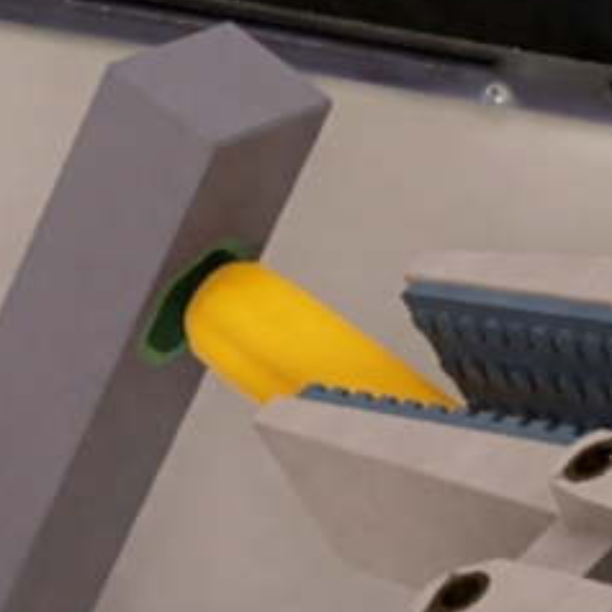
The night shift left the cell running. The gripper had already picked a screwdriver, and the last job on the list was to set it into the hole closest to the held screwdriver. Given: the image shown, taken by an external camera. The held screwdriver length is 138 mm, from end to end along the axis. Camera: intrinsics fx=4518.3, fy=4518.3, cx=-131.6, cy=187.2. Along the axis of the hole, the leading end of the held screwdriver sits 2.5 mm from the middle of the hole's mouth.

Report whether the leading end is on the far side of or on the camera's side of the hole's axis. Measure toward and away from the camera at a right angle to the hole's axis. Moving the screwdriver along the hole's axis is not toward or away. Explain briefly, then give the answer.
Leading end at [210, 295], hole at [192, 301]
Gap along the axis ≈ 2.5 mm
Pushed straight in, it lands at [193, 282]
Its miss has a component of 11.4 px towards the camera
Scale that way ≈ 3.35 px/mm
Offset = 11.4 / 3.35 = 3.4 mm
Answer: camera's side
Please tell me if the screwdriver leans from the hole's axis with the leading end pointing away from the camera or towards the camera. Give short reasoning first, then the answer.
If it were straight, the screwdriver would be seen about 69° from end-on
It's seen about 65° from end-on
Its back end leans 69 - 65 = 4° towards the camera, so its leading end points away from the camera
Answer: away
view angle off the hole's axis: 69°
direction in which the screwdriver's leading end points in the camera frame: [-0.69, -0.53, 0.49]
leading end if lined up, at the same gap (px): [209, 314]
